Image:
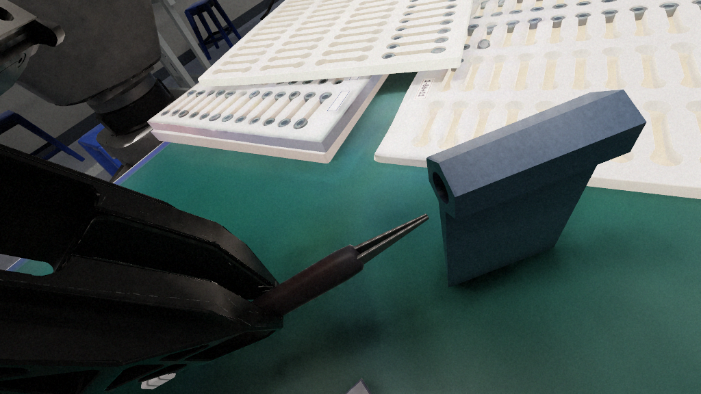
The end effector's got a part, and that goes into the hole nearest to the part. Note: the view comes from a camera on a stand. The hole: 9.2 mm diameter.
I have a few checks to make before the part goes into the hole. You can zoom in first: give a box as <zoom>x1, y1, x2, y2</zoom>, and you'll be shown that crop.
<zoom>300, 110, 480, 290</zoom>
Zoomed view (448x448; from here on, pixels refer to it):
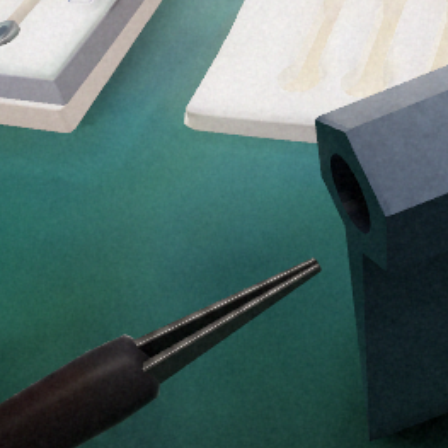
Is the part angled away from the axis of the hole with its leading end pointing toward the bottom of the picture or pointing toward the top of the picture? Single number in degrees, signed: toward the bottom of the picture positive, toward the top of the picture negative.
-9
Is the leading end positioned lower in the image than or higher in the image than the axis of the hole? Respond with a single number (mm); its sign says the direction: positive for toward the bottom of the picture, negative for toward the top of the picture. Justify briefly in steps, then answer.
Leading end at (318, 263), hole at (349, 193)
Gap along the axis ≈ 5.5 mm
Pushed straight in, it lands at (366, 244)
Its miss has a component of 53.6 px toward the bottom of the picture
Scale that way ≈ 9.4 px/mm
Offset = 53.6 / 9.4 = 5.7 mm
=> 5.7
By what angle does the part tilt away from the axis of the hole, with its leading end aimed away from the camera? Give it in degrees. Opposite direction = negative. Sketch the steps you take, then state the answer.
If it were straight, the part would be seen about 79° from end-on
It's seen about 91° from end-on
Its back end leans 91 - 79 = 12° further from the camera, so its leading end points nearer to the camera
=> -12
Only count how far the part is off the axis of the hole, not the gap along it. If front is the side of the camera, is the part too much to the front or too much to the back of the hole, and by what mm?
Too much to the back, 1.9 mm.
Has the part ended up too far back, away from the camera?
Yes
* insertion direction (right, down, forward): [0.93, -0.37, -0.03]
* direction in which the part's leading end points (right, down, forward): [0.83, -0.52, -0.20]
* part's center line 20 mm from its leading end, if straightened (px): (146, 330)
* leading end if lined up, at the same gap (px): (301, 212)
